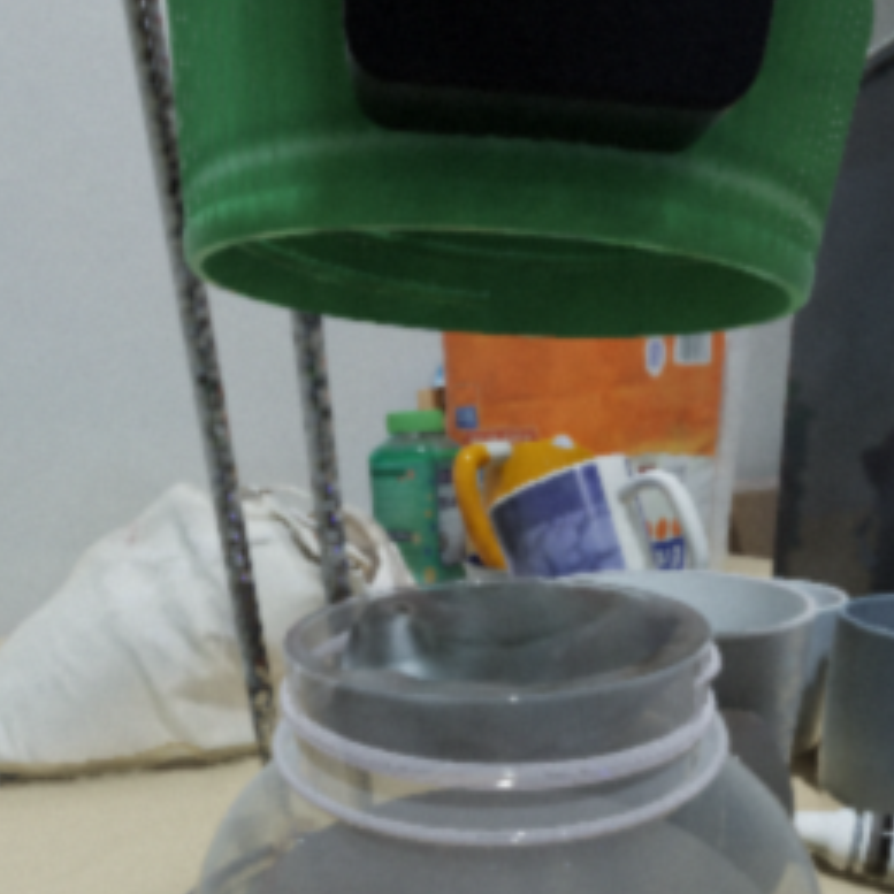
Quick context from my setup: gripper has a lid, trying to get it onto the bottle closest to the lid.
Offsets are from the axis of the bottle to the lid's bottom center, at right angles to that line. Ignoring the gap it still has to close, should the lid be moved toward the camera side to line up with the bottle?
Yes

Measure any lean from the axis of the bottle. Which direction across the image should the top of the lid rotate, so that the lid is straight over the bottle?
Left

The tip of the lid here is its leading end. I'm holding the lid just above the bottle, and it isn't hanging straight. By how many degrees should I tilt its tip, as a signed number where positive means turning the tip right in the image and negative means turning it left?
6°

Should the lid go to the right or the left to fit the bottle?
It should go to the left.
